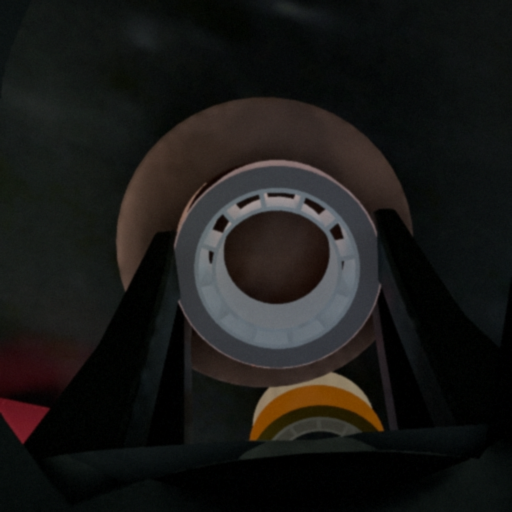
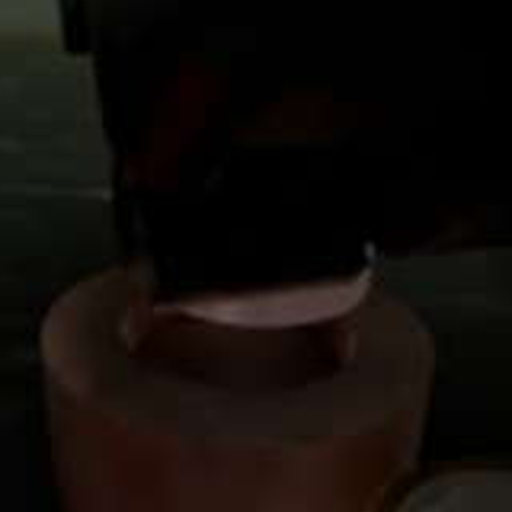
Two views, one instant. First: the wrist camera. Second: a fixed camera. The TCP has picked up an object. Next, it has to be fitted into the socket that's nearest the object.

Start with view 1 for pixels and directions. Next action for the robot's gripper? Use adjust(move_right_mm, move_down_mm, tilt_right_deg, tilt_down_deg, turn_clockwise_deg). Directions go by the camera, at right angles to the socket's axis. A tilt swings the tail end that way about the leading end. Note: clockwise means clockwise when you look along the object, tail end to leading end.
adjust(-3.3, 1.9, 0, 1, 0)

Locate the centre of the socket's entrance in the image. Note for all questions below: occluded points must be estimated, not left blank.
(263, 251)

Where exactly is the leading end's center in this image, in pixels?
(276, 253)

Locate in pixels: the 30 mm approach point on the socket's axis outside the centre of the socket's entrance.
(260, 284)

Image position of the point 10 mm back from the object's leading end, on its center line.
(276, 263)

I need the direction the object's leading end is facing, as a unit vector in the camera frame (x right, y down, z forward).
[0.04, -0.22, 0.98]

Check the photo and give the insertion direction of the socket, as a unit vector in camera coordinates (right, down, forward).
[0.03, -0.23, 0.97]

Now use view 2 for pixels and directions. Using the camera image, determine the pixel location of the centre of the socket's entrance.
(239, 326)

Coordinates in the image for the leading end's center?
(254, 274)

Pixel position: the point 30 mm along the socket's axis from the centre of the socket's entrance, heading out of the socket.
(249, 178)

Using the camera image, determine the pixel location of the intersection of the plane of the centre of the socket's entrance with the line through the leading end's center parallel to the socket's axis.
(251, 320)

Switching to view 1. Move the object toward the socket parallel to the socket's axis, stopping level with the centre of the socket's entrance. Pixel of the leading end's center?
(276, 244)

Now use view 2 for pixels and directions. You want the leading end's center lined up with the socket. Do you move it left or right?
Left
